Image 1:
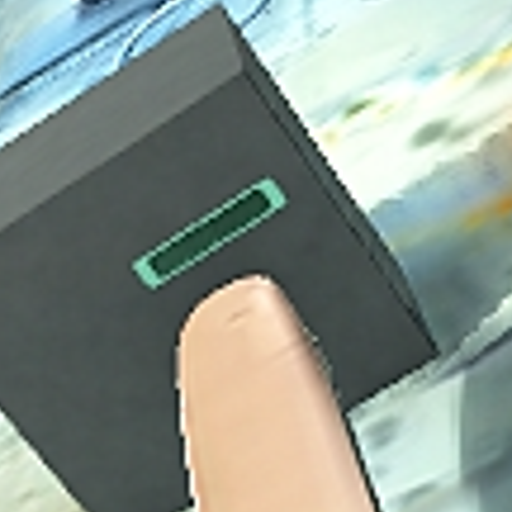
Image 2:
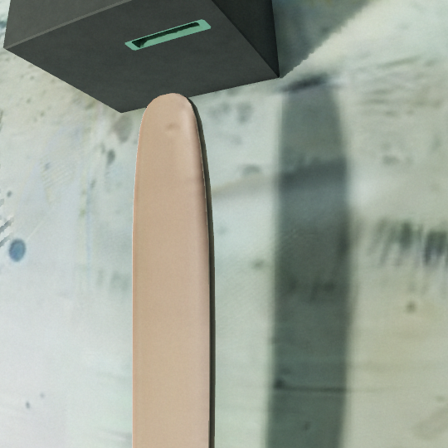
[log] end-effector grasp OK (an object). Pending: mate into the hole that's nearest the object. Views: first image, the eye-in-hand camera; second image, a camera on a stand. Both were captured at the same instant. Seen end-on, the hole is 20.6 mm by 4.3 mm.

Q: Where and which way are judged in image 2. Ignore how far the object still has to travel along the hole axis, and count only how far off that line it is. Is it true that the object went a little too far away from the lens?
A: Yes

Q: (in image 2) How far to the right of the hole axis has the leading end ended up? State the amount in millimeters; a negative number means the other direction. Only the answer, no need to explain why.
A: 0.6

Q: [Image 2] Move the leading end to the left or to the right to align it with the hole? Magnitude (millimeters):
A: Left, 0.6 mm

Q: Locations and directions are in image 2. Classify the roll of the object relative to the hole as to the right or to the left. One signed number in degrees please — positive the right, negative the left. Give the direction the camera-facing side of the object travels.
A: 2

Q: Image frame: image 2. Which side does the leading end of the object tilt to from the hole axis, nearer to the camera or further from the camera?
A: Nearer

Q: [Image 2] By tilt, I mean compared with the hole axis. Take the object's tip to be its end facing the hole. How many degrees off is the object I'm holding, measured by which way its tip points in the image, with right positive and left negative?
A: -2°

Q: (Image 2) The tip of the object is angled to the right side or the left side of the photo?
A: It is angled to the left side.
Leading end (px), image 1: [226, 297]
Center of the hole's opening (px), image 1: [209, 233]
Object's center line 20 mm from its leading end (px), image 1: [247, 368]
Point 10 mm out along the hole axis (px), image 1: [216, 262]
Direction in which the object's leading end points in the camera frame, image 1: [-0.12, -0.51, 0.85]
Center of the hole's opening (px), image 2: [166, 35]
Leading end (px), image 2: [169, 96]
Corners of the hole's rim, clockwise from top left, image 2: [130, 41], [196, 21], [204, 29], [139, 48]
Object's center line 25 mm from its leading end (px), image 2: [171, 190]
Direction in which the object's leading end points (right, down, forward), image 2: [-0.01, -0.98, 0.21]
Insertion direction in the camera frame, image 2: [0.03, -0.97, 0.26]
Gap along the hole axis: 17.0 mm
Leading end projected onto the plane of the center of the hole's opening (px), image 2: [168, 39]
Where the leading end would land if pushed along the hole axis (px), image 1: [214, 247]

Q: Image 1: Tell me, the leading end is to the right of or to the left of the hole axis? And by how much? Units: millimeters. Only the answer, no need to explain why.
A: Right, 0.2 mm

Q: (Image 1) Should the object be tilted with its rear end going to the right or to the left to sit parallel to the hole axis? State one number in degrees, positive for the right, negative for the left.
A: -1
